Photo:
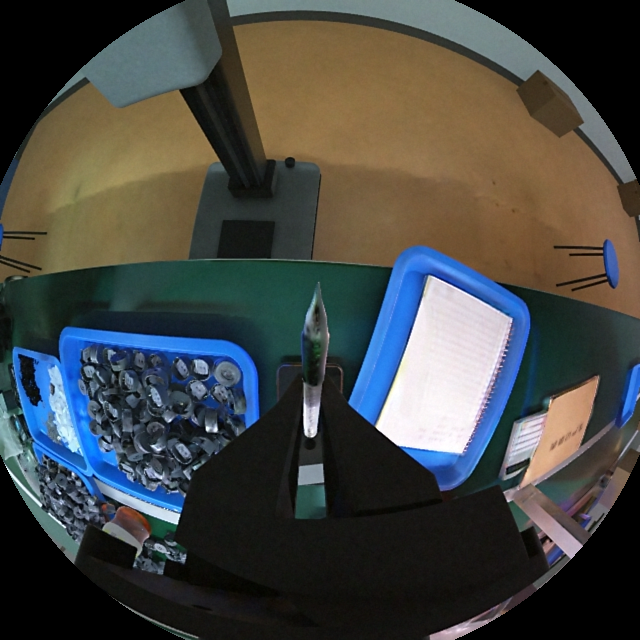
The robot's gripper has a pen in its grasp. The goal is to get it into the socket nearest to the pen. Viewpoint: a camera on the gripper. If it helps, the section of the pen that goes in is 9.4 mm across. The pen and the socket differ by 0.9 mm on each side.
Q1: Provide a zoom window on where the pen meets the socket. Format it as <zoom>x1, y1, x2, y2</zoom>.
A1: <zoom>270, 370, 370, 470</zoom>
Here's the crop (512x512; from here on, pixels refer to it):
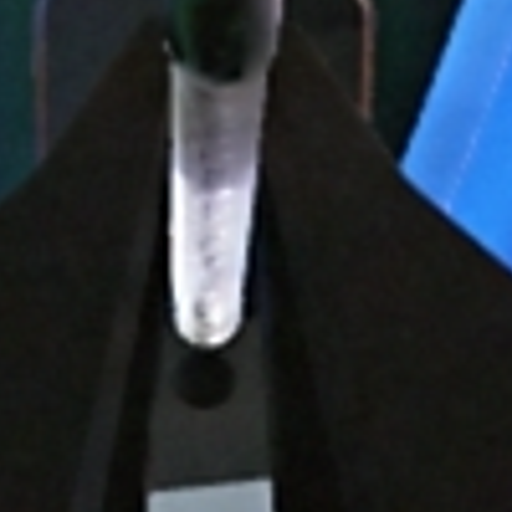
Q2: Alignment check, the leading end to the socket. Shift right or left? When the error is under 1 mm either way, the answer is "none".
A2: none
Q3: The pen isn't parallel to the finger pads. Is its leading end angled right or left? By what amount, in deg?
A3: 0°
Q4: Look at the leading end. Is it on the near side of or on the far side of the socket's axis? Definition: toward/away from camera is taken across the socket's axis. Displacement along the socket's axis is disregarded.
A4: Near side
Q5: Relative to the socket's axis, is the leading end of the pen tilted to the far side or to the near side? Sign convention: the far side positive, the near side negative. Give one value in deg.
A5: +11
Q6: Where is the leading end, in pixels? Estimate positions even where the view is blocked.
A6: (206, 318)
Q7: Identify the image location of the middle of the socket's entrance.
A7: (203, 380)
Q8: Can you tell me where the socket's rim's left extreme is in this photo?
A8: (169, 378)
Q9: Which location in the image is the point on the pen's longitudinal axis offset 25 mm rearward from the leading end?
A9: (210, 261)
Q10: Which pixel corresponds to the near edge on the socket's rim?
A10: (202, 409)
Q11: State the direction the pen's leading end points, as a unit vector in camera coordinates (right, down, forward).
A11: [-0.05, 0.69, 0.72]
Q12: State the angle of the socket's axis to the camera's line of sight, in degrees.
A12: 26
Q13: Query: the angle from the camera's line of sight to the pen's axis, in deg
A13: 17
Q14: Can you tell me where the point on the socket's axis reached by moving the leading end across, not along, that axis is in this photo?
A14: (208, 290)
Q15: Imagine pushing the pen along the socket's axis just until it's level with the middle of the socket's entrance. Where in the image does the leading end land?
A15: (201, 405)
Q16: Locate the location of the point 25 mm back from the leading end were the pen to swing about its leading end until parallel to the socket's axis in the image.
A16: (211, 226)
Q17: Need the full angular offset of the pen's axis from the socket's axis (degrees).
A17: 11
